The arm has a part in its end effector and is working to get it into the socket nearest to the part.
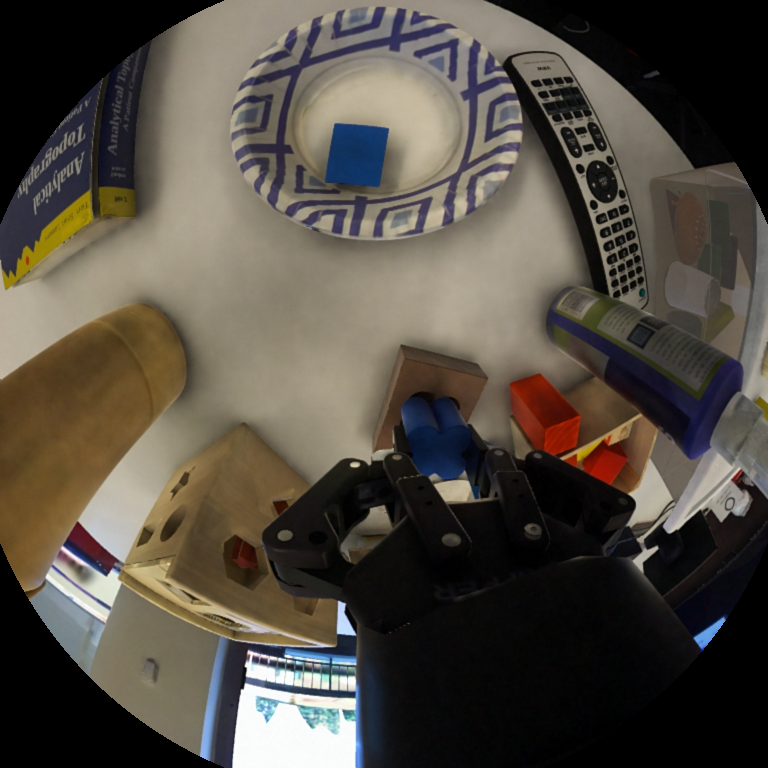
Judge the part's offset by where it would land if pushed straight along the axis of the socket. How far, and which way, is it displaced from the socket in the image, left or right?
2.2 mm left
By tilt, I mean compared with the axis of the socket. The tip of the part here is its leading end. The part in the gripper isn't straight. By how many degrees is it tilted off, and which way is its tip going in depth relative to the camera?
9°, tip away from the camera
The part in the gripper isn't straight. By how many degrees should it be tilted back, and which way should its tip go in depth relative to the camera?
9°, tip toward the camera
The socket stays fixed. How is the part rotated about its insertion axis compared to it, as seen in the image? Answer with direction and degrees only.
counterclockwise 13 degrees
